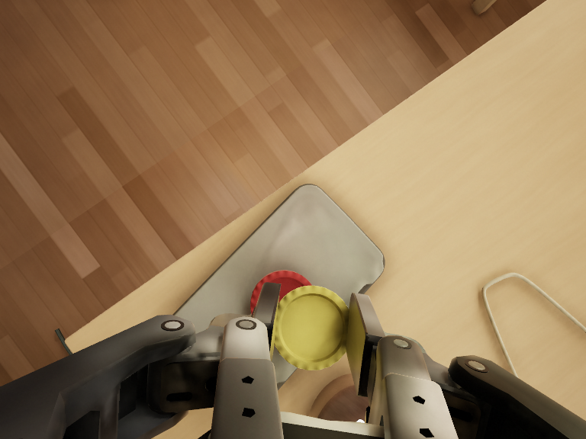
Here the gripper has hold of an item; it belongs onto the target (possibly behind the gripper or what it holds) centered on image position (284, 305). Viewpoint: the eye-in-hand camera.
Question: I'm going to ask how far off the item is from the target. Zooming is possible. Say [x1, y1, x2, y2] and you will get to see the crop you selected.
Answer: [200, 239, 400, 439]
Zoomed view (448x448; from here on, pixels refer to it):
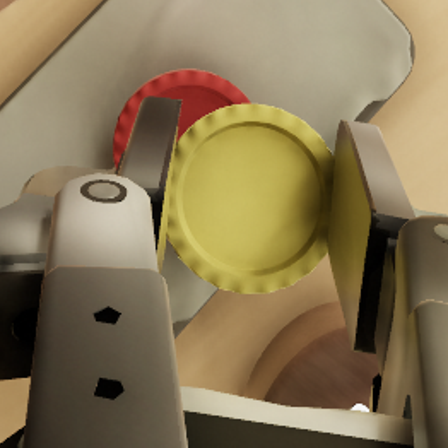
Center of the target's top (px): (189, 147)
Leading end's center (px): (249, 193)
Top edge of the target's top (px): (189, 70)
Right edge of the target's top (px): (265, 146)
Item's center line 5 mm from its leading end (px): (251, 197)
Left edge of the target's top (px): (112, 148)
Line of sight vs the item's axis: 7 degrees
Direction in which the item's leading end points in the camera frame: [-0.01, 0.17, 0.99]
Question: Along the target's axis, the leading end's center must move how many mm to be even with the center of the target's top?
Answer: Unclear from nearly end-on: roughly 22 to 41 mm. A side view would help.
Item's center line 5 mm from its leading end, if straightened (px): (254, 199)
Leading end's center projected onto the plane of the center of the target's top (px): (231, 168)
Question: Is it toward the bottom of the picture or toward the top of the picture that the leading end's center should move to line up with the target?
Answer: Up
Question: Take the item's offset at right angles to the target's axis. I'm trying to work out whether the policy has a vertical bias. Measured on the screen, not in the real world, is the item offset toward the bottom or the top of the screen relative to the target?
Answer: Bottom
